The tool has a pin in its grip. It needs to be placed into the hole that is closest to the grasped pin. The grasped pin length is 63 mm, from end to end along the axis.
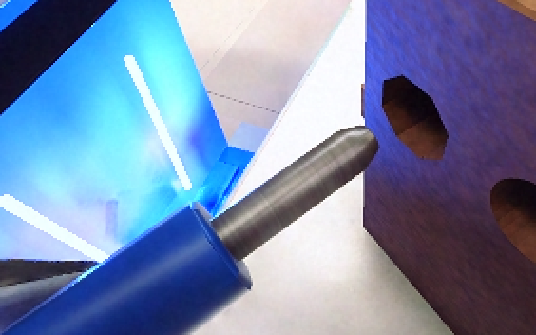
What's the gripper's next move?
Tilt the pin's tail end 4° toward the top of the picture and 6° toward the viewer, pivoting on its leading end. Shift the pin 1.2 mm toward the bottom of the picture and 5.2 mm away from the viewer. Then guide it straight in.
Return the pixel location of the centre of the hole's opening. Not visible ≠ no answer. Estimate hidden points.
[411, 119]
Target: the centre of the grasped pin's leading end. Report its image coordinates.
[370, 136]
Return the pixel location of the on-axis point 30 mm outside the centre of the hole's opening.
[275, 202]
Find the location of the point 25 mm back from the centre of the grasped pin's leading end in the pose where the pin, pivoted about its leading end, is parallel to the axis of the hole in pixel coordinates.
[240, 214]
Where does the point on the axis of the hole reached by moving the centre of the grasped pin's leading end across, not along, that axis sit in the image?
[363, 148]
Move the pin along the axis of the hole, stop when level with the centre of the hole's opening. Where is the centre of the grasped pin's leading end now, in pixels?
[421, 105]
